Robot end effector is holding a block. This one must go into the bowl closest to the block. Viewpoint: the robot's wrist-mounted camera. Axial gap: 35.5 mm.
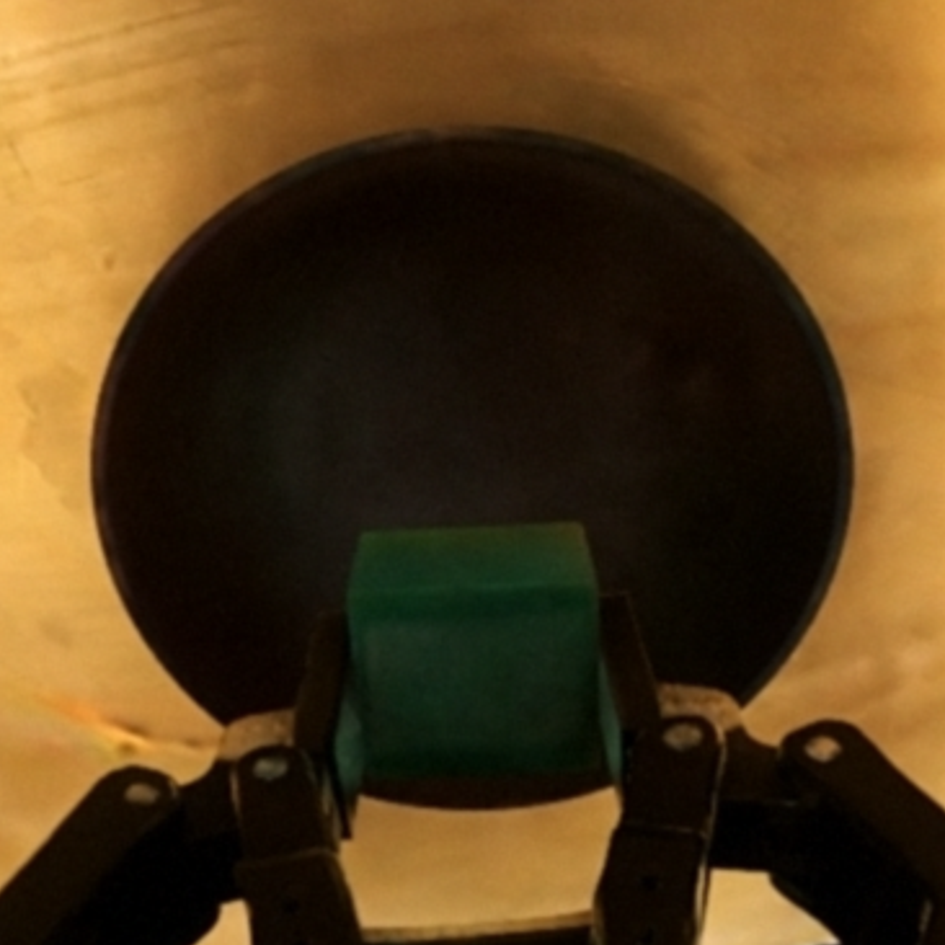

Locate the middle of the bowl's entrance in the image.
[472, 523]
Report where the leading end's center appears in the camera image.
[475, 617]
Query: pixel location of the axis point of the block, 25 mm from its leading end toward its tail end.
[477, 684]
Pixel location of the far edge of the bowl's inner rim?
[471, 802]
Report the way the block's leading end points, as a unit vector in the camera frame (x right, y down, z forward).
[-0.02, -0.10, 1.00]
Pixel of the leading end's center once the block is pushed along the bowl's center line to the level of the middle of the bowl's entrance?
[475, 527]
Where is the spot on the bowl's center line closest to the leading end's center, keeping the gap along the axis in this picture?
[471, 613]
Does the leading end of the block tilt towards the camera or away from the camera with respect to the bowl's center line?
Away
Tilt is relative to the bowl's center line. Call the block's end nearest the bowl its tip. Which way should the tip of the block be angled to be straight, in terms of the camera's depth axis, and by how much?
Toward the camera, 6°
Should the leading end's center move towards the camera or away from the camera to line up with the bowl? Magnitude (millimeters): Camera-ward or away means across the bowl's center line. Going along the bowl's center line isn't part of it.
Towards, 1 mm
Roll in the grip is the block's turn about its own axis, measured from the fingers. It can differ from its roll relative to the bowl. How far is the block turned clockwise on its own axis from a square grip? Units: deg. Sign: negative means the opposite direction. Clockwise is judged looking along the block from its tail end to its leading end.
+2
